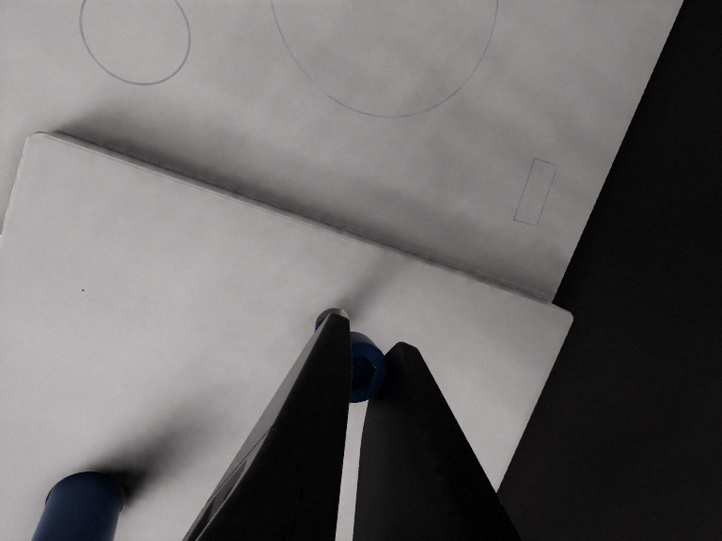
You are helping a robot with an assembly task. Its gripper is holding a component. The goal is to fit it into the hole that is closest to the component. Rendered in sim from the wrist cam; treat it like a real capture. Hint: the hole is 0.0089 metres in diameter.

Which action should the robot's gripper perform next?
Swing the component's back end 3° right and 5° down in the image, pivoting on its leading end. Shift the component 2 mm right. Then slide it straight in.

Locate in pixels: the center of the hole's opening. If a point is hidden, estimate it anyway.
x=332, y=325

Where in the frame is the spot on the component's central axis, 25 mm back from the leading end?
x=353, y=366

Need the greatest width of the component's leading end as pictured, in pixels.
33 px

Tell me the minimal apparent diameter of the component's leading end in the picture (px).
30 px

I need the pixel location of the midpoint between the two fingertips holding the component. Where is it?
x=355, y=341

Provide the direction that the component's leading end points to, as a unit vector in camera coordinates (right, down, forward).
[-0.26, -0.16, 0.95]

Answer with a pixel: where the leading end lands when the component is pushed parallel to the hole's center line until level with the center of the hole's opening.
x=326, y=327

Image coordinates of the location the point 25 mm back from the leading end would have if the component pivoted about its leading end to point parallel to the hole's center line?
x=360, y=375

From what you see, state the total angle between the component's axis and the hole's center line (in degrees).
6°
